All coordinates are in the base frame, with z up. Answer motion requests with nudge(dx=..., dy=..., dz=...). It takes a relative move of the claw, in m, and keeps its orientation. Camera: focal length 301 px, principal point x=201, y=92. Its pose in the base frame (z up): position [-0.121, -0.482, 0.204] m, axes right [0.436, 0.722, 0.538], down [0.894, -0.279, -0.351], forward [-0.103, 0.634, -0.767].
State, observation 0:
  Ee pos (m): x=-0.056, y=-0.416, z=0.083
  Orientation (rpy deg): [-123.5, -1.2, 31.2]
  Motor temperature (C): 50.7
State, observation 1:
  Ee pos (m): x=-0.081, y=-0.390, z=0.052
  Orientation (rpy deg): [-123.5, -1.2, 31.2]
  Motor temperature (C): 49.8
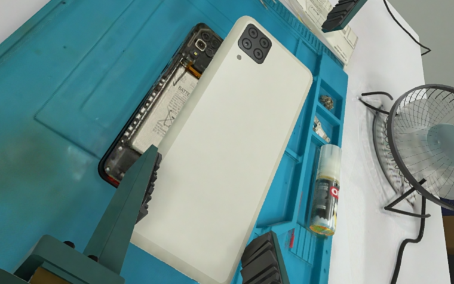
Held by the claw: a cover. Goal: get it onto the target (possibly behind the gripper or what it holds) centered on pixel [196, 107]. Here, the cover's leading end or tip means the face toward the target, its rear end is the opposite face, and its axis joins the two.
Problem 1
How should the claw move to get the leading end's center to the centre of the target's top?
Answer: nudge(dx=-0.029, dy=0.013, dz=-0.039)
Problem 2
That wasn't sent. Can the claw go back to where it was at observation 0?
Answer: nudge(dx=0.025, dy=-0.026, dz=0.031)
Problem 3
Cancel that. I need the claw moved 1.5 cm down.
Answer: nudge(dx=0.000, dy=0.000, dz=-0.015)
